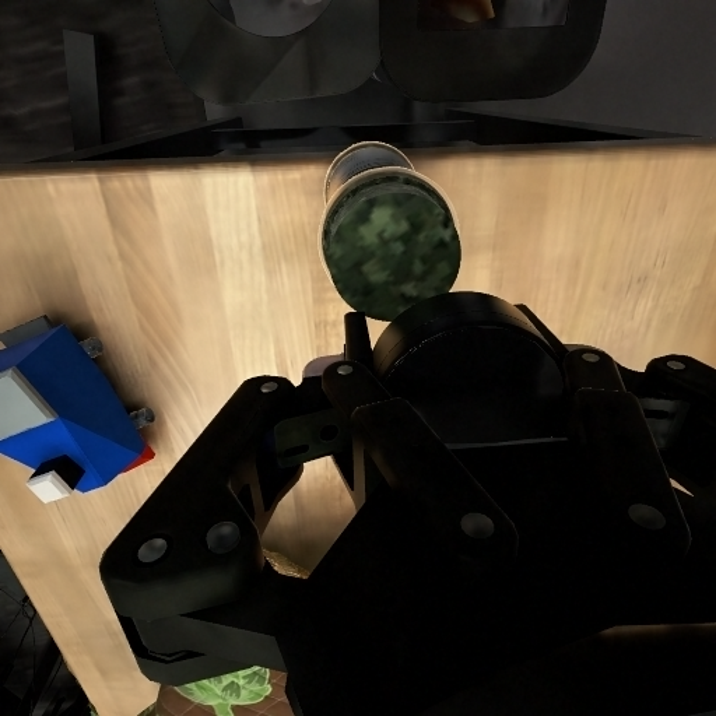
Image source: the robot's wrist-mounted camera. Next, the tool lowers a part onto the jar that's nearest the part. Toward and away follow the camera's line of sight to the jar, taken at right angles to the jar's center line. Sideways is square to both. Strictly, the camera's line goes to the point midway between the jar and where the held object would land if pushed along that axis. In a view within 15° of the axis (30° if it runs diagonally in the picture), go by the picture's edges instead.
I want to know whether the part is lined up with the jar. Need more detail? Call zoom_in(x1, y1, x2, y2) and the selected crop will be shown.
zoom_in(180, 120, 590, 530)
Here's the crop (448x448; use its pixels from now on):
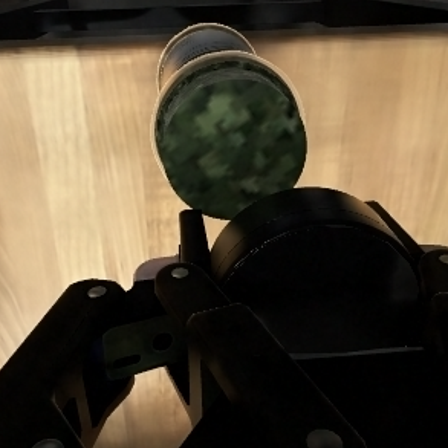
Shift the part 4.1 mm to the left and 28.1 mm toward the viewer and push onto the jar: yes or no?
Yes. It's already straight, so go ahead.
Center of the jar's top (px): (234, 154)
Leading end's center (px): (299, 275)
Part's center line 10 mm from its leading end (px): (307, 296)
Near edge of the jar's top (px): (207, 85)
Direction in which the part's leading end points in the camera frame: [-0.04, -0.49, 0.87]
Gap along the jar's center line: 27.3 mm
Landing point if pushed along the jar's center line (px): (279, 230)
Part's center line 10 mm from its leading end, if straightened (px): (307, 296)
